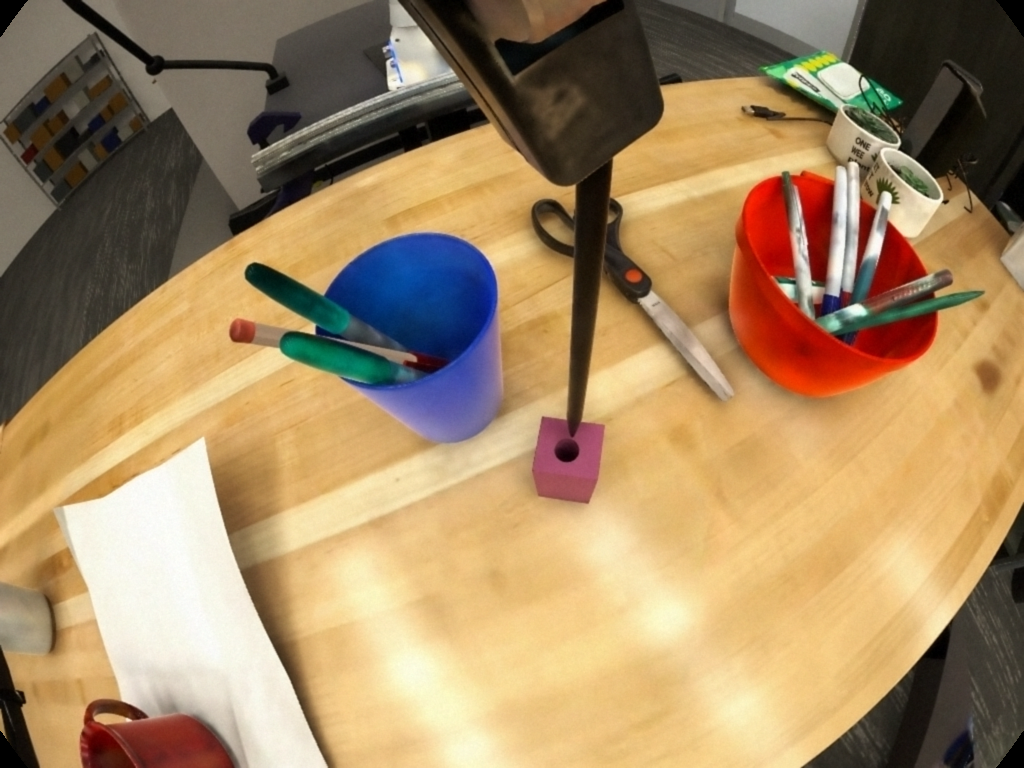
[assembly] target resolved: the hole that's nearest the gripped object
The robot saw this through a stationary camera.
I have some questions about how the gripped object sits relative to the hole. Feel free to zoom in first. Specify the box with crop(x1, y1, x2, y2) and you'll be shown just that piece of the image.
crop(520, 400, 620, 500)
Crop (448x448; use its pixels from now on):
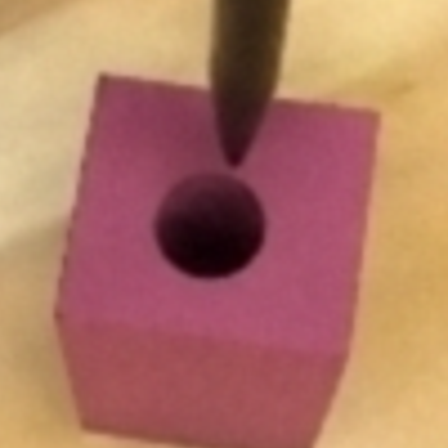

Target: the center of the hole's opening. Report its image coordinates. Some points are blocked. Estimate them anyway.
(210, 225)

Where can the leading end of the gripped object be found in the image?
(234, 160)

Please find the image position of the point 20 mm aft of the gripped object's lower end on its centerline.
(243, 78)

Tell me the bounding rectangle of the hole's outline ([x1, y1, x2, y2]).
[153, 172, 266, 279]

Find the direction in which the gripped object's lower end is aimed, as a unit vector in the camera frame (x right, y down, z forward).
[0.09, 0.45, 0.89]

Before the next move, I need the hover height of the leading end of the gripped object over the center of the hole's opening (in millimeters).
0.5 mm

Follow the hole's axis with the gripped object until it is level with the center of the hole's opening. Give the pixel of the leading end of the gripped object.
(233, 162)

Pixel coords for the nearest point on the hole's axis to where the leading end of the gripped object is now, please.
(210, 224)

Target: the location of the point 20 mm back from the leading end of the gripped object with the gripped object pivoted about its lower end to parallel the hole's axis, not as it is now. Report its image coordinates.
(240, 83)

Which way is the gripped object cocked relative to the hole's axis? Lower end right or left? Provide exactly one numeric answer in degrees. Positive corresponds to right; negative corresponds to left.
-1

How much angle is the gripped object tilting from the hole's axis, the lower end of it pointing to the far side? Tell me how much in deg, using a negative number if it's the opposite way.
-1

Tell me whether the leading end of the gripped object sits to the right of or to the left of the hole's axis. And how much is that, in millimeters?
Right, 1.8 mm

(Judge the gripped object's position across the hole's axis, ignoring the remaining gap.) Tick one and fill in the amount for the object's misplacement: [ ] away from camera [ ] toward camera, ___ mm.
Away from camera, 6.4 mm

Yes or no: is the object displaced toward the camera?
No
